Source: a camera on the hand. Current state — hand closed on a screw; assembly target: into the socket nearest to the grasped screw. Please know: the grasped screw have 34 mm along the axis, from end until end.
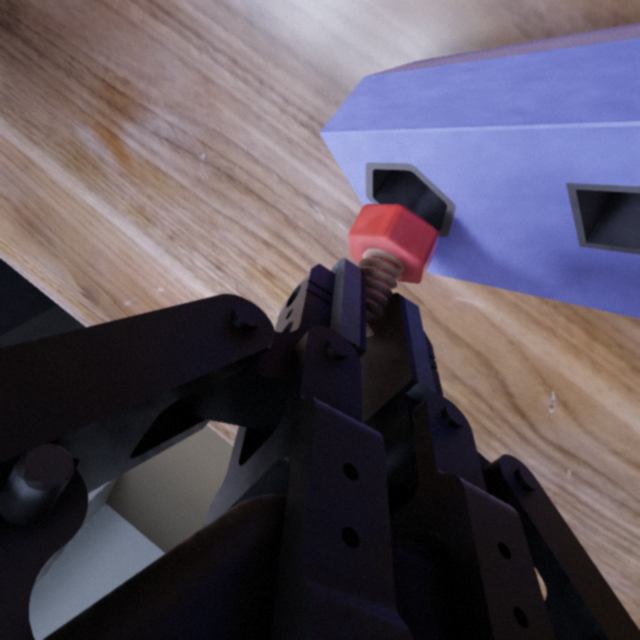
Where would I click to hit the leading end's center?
x=401, y=225

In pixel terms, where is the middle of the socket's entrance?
x=407, y=200

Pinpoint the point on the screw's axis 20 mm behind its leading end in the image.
x=372, y=285

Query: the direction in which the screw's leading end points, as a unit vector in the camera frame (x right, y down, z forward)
[0.44, -0.86, 0.26]

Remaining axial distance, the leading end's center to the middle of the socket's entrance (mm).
7.7 mm

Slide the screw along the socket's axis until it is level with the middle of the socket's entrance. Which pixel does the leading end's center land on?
x=415, y=205

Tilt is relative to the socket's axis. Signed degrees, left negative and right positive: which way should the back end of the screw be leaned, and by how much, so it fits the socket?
-8°

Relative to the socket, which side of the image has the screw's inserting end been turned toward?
Left

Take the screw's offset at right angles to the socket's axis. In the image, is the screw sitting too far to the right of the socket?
Yes

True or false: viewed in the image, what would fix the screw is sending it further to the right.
False
